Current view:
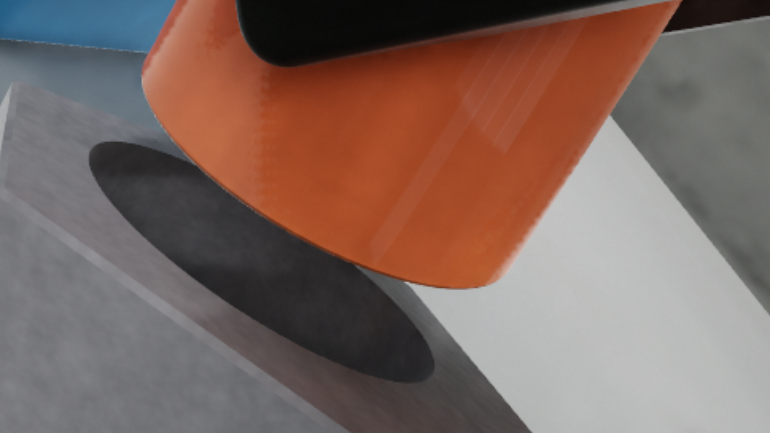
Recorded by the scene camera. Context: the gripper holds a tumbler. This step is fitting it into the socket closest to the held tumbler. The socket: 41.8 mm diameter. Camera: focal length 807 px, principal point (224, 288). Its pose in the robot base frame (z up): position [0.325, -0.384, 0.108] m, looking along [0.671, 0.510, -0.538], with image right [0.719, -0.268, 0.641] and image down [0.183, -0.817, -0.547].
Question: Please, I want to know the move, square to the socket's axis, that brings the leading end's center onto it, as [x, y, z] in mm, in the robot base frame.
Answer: [-0.1, -0.1, 0.0]
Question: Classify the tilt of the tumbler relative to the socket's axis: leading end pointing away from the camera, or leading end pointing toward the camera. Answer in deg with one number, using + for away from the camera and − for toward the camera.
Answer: 14
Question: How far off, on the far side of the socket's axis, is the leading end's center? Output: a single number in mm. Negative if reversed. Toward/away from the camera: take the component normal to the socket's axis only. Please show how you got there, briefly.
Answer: Leading end at (331, 153), socket at (267, 251)
Gap along the axis ≈ 12.1 mm
Pushed straight in, it lands at (267, 251)
Its miss has a component of 0.2 px away from the camera
Scale that way ≈ 2.38 px/mm
Offset = 0.2 / 2.38 = 0.1 mm
Answer: 0.1
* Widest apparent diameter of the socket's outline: 408 px
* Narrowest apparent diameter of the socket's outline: 105 px
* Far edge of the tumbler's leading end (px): (362, 102)
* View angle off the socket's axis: 76°
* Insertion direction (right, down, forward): [-0.52, 0.80, 0.31]
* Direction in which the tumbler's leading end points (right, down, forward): [-0.41, 0.74, 0.53]
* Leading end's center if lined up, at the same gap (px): (331, 153)
